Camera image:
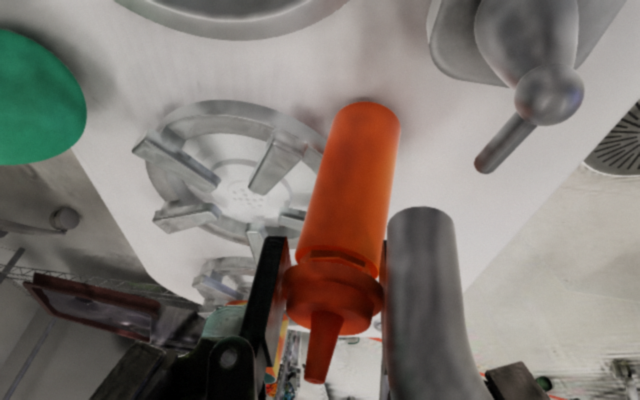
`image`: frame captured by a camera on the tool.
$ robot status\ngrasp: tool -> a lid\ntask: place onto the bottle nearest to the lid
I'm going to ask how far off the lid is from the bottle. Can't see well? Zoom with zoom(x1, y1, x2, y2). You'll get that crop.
zoom(180, 120, 460, 400)
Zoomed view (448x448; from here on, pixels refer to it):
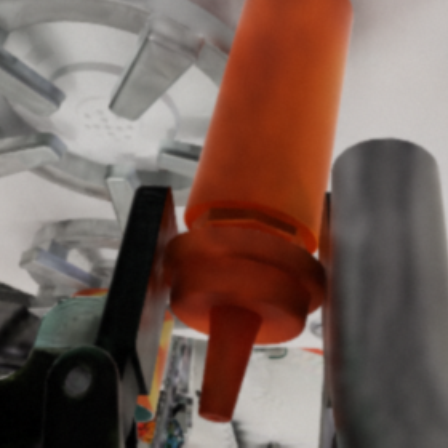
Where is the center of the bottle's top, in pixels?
(246, 248)
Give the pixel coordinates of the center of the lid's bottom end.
(244, 266)
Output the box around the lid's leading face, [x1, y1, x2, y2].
[164, 223, 327, 301]
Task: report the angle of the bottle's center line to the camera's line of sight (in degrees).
63 degrees
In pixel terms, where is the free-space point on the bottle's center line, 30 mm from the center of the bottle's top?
(228, 370)
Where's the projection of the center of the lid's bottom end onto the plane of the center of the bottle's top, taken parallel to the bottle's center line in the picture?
(252, 212)
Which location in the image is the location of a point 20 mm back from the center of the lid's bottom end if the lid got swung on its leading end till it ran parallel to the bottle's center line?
(230, 360)
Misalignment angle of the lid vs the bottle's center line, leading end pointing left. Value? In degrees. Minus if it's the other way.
1
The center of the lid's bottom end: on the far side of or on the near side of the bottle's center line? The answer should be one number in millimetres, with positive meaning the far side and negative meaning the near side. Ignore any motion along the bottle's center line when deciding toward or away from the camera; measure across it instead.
-18.2
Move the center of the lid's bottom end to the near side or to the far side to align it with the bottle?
far side
